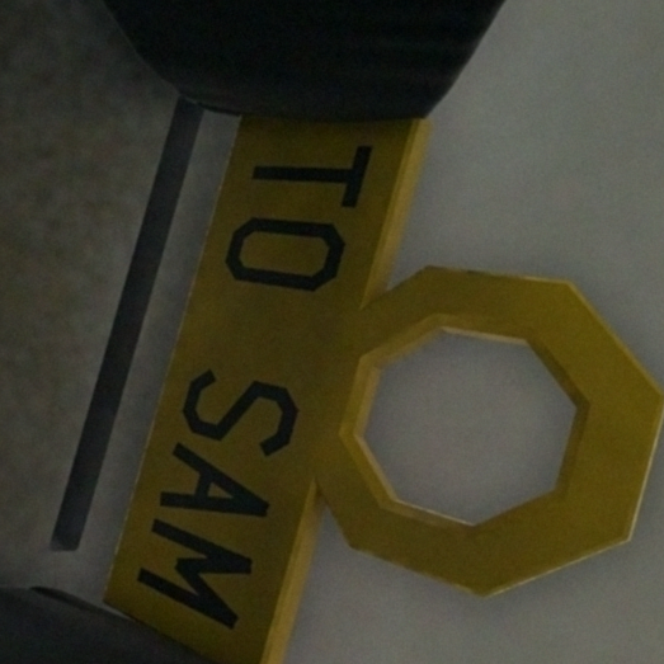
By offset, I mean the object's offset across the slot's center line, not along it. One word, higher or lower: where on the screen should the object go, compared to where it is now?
higher
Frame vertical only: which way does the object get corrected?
Toward the top
